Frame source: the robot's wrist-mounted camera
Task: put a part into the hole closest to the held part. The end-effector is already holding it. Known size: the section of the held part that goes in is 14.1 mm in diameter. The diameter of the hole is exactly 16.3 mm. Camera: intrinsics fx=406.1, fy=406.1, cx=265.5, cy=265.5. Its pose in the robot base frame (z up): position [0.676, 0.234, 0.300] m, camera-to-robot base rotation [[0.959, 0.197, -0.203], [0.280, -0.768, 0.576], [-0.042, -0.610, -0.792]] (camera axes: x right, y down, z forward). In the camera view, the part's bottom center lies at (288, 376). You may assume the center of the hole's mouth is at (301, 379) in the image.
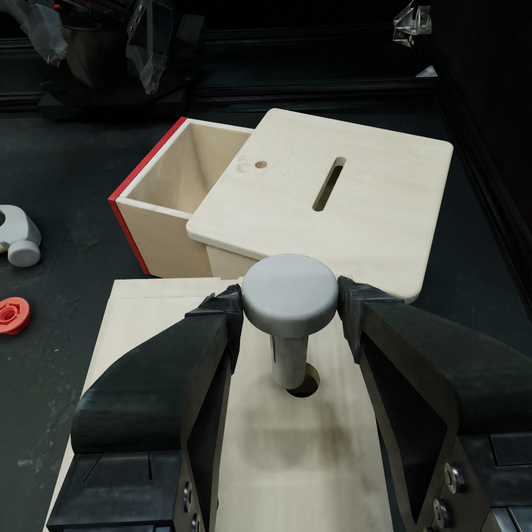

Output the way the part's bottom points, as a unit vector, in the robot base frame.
[0.05, -0.20, -0.98]
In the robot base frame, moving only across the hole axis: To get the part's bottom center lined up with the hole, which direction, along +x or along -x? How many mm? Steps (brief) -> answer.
Move right ≈ 5.4 mm, along [0.98, 0.20, 0.00]
Move farther from the camera ≈ -0.1 mm, along [-0.20, 0.98, 0.00]
x: 5.4 × 0.98 + -0.1 × -0.2 = 5.3 mm
Final answer: +x, 5.3 mm
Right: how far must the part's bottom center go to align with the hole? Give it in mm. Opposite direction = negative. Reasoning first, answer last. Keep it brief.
Bottom at (288, 376), hole at (301, 379)
Gap along the axis ≈ 2.2 mm
Pushed straight in, it lands at (288, 378)
Its miss has a component of 12.5 px left
Scale that way ≈ 2.29 px/mm
Offset = 12.5 / 2.29 = 5.5 mm
Final answer: +5.5
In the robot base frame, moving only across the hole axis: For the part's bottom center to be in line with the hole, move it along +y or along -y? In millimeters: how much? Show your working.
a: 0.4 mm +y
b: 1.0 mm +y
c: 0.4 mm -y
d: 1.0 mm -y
Move right ≈ 5.4 mm, along [0.98, 0.20, 0.00]
Move farther from the camera ≈ -0.1 mm, along [-0.20, 0.98, 0.00]
y: 5.4 × 0.2 + -0.1 × 0.98 = 1.0 mm
Final answer: b
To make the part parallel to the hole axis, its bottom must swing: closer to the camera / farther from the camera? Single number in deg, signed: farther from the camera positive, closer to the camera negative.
+12
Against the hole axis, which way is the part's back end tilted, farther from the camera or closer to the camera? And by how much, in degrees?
Farther, 12°
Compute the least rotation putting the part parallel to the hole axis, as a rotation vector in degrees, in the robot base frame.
[12, 3, 0]
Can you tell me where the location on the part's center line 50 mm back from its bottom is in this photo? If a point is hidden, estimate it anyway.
(289, 293)
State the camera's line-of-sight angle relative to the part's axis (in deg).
34°
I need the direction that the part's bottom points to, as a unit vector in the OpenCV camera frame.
[0.03, 0.76, 0.65]
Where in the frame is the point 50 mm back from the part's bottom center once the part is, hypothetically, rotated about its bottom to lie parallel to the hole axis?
(288, 317)
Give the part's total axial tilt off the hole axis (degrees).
12°
